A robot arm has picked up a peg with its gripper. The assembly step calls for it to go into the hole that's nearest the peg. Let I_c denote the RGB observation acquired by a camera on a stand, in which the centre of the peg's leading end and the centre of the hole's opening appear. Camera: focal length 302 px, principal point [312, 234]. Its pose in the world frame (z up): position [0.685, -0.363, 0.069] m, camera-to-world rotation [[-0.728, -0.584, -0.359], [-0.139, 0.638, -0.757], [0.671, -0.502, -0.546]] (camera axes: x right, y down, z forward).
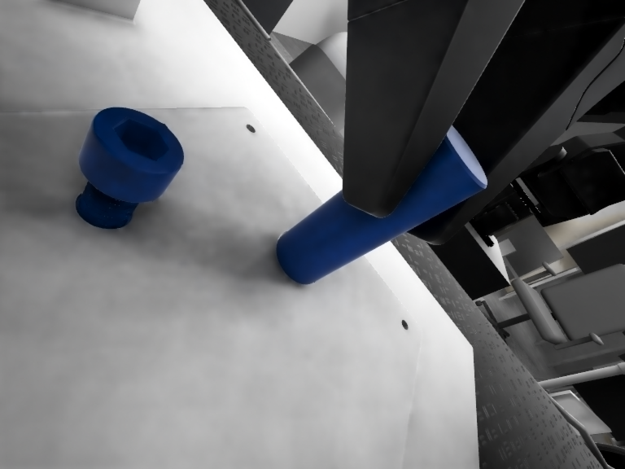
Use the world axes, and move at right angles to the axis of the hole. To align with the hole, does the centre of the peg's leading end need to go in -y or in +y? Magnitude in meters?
0.0032 m -y
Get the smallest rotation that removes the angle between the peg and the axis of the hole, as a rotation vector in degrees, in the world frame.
[5, -1, 0]
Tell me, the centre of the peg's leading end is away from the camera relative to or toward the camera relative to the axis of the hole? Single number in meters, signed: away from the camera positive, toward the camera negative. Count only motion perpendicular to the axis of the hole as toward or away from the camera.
-0.0036
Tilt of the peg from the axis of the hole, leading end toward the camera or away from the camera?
Away
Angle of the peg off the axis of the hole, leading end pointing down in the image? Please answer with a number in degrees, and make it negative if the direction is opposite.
-2
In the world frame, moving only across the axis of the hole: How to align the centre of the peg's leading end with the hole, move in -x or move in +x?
-x
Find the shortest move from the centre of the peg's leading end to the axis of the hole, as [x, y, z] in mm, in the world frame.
[-1.6, -3.2, 0.0]
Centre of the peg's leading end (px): [298, 258]
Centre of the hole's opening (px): [300, 256]
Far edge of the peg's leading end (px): [312, 248]
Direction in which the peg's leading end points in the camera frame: [-0.65, 0.45, 0.61]
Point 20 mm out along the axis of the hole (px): [350, 220]
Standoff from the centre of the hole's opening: 0.0016 m
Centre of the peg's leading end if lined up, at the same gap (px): [304, 253]
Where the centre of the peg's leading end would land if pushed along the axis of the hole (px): [294, 261]
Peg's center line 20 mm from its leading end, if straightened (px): [350, 221]
